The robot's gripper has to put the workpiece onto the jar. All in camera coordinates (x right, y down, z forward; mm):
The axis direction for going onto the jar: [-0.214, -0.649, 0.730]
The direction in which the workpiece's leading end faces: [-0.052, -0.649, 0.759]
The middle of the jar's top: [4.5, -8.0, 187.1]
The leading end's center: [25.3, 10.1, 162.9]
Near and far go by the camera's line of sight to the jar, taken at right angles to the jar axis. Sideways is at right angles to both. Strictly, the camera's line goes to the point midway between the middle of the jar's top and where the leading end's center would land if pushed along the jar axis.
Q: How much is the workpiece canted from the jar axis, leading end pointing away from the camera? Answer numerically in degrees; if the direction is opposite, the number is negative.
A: 4

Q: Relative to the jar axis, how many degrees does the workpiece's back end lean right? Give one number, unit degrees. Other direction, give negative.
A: -8

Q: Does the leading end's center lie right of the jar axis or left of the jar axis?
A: right
